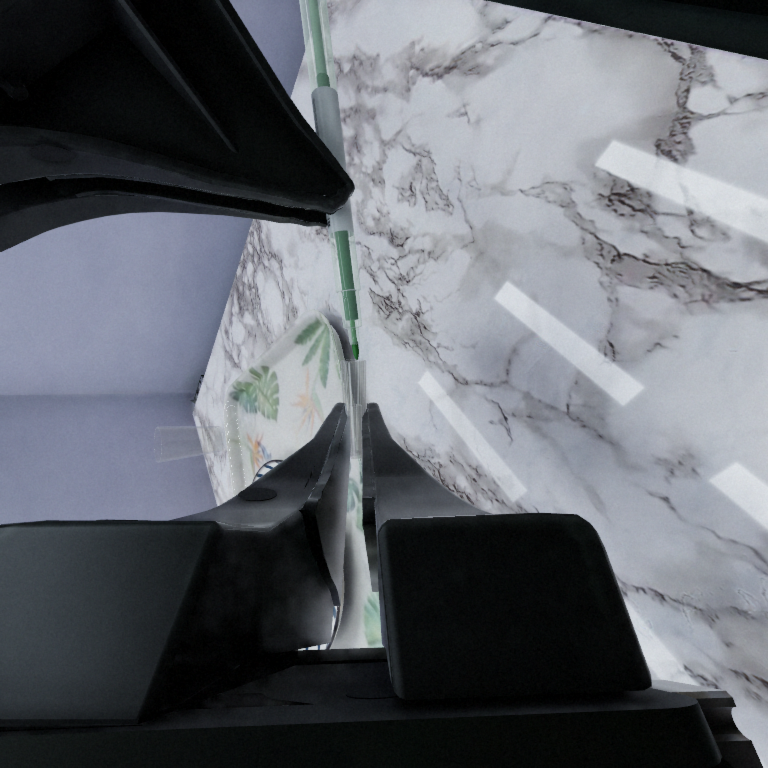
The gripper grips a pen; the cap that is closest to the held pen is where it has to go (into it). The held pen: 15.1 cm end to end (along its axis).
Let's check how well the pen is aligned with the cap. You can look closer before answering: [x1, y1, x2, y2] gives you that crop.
[310, 310, 410, 410]
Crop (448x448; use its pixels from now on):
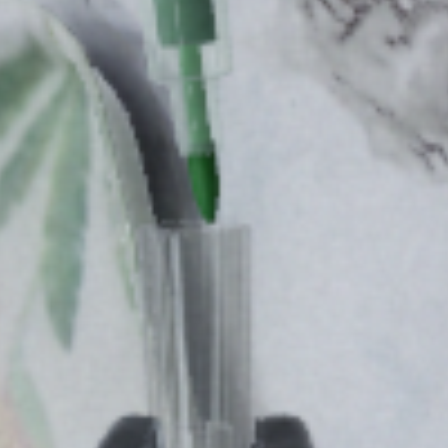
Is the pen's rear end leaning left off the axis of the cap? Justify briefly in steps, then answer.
Leading end at (210,224)
10 mm back along its center line: (196,111)
If it were straight, that would be at (208,111)
The difference has a component of 11.8 px left
At about 11.37 px/mm, that's 11.8 / 11.37 = 1.0 mm
Its rear end leans asin(1.0 / 10) = 6° that way, so its leading end points right
=> Yes
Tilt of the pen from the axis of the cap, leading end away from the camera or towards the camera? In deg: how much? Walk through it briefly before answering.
If it were straight, the pen would be seen about 85° from end-on
It's seen about 88° from end-on
Its rear end leans 88 - 85 = 3° away from the camera, so its leading end points towards the camera
=> Towards, 3°
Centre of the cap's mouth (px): (195,227)
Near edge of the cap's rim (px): (195,231)
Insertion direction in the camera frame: [0.01, 0.99, 0.15]
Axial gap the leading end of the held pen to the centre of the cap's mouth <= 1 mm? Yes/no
Yes
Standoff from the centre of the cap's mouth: 0.6 mm
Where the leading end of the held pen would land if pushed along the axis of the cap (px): (210,231)
